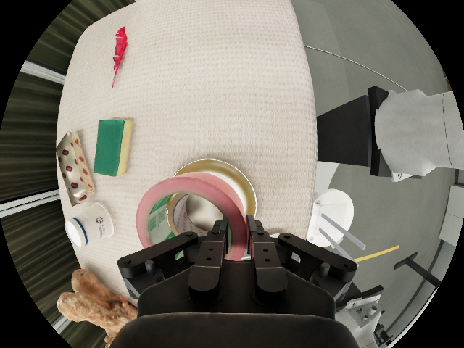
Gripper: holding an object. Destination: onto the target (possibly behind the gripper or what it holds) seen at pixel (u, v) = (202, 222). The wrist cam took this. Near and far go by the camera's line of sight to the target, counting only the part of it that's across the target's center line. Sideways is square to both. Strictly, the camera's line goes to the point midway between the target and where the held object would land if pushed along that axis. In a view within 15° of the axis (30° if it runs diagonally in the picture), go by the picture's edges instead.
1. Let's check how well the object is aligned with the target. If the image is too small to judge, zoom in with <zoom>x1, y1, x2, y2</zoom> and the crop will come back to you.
<zoom>110, 100, 270, 260</zoom>
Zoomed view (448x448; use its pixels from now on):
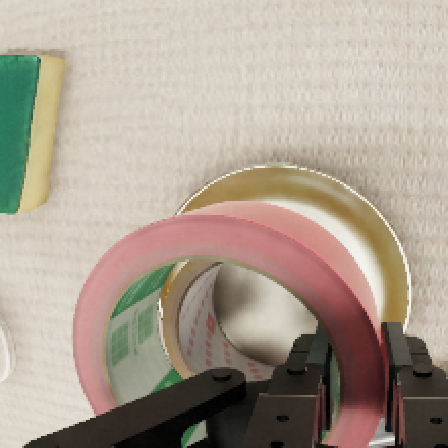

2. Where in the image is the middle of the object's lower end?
[247, 330]

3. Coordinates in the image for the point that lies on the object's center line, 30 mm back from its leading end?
[226, 362]

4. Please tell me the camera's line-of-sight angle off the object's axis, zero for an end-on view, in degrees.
25°

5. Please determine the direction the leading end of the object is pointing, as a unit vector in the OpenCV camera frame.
[0.03, -0.10, 0.99]

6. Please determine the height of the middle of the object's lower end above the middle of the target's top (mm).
19.3 mm

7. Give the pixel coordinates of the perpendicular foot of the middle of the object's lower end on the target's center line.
[248, 360]

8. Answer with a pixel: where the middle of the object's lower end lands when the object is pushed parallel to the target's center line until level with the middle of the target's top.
[257, 313]

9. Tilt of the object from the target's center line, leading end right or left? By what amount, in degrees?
0°

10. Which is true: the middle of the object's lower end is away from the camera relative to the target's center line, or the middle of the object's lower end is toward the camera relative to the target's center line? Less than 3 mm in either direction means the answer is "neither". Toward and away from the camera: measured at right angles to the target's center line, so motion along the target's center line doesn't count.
toward

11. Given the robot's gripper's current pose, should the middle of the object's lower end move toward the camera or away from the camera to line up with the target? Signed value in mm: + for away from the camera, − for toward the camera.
11.3

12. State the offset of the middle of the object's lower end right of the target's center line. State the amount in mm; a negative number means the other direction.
-6.3

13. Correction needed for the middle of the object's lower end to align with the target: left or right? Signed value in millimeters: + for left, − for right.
-6.3

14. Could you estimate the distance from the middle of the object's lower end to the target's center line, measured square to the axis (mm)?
12.9 mm
